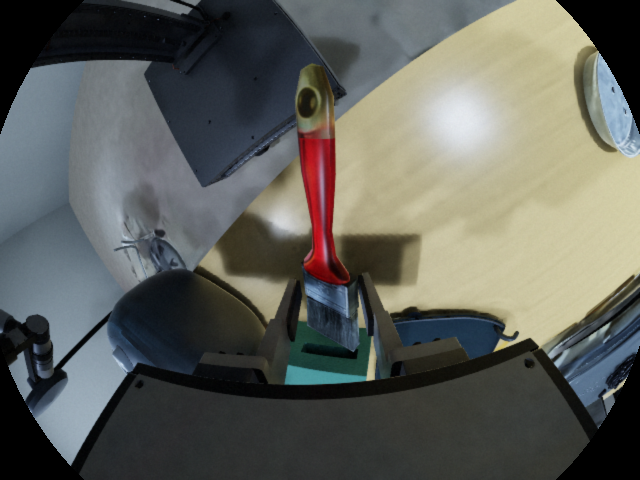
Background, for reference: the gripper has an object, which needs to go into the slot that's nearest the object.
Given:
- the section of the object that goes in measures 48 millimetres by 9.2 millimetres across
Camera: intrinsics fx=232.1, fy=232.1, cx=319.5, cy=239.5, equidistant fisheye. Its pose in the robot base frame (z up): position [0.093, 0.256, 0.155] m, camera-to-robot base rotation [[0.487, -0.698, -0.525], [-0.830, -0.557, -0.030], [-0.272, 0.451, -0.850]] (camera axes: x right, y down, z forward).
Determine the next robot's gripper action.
Swing the object's tail end 5.5° away from the viewer, pivoting on its leading end. Twist it 25.4° anticlockwise, as seen from its tail end. Move the object 0.36 cm to the left. Then guide it straight in.
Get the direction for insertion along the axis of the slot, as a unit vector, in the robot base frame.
[-0.81, -0.58, 0.00]
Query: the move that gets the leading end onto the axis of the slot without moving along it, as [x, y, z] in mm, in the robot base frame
[-2.0, 2.8, 1.0]
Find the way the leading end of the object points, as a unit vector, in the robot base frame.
[-0.82, -0.56, -0.09]
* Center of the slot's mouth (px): [329, 351]
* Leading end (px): [332, 334]
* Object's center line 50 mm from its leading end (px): [328, 293]
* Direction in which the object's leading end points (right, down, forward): [0.09, 0.84, 0.53]
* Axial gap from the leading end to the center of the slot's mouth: 2.33 cm
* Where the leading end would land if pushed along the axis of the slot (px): [333, 350]
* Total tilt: 5.5°
